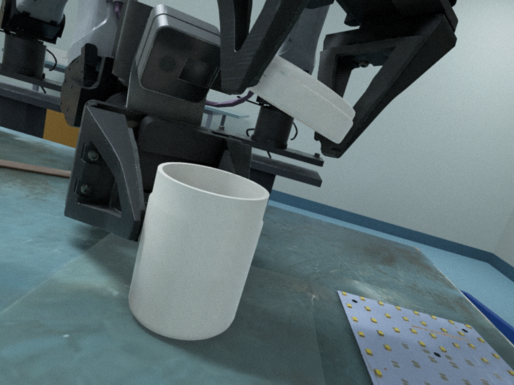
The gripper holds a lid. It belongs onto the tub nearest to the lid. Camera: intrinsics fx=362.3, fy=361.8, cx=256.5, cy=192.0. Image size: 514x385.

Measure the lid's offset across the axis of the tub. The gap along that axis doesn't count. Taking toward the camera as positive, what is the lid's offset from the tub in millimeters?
-5 mm

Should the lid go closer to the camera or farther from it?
Closer

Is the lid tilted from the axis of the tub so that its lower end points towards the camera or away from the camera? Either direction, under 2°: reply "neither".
neither

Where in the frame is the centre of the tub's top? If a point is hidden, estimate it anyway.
(215, 179)

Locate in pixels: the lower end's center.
(281, 108)

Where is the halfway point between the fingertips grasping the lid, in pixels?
(288, 125)

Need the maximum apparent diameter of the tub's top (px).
114

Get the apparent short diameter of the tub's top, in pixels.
26

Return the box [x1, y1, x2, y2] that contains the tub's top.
[158, 162, 269, 199]

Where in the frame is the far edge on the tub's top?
(220, 169)

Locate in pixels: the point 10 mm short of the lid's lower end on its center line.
(292, 89)

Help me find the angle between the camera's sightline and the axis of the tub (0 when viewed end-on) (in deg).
77.1

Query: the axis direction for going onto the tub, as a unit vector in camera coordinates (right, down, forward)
[-0.27, 0.94, 0.23]

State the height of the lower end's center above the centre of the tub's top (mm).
39

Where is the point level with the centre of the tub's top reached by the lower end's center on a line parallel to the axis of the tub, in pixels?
(258, 188)

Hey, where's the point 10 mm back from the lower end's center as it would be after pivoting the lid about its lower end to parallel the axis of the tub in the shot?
(287, 87)
